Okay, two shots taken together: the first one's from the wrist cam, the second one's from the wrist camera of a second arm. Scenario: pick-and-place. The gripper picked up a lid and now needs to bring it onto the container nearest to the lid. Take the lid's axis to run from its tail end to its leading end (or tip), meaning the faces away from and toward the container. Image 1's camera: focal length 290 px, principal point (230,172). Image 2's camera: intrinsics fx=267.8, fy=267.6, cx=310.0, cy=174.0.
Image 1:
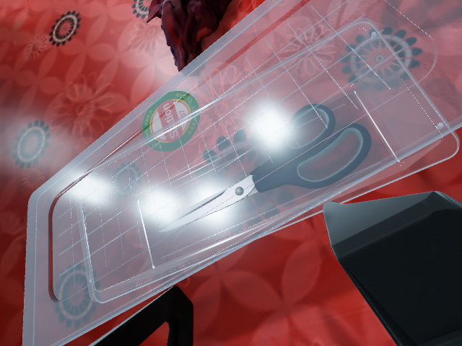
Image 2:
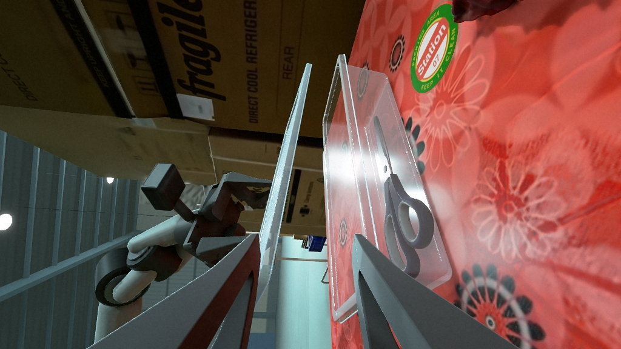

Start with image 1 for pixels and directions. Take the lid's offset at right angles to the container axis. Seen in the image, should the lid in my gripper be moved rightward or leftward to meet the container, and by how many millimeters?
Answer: Leftward, 3.1 mm
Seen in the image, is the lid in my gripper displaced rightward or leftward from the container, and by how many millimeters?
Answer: Rightward, 3.1 mm
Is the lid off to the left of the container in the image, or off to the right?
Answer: It's off to the right.
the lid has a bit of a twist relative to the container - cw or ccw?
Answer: ccw
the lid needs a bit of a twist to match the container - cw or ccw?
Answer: cw
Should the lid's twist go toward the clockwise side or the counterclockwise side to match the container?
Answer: clockwise
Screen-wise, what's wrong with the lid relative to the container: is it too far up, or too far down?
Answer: It's too far down on the screen.
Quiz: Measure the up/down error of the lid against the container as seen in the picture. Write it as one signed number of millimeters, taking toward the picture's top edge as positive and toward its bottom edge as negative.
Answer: -11.3 mm
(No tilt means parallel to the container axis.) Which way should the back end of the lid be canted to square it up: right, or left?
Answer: It should be canted right.
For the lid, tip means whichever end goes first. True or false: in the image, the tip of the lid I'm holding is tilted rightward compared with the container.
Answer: True
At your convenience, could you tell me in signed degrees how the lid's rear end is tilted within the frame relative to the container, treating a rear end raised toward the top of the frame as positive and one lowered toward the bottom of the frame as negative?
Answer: +6°
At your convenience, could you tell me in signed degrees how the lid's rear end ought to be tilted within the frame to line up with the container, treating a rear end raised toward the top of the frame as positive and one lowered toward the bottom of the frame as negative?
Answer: -6°
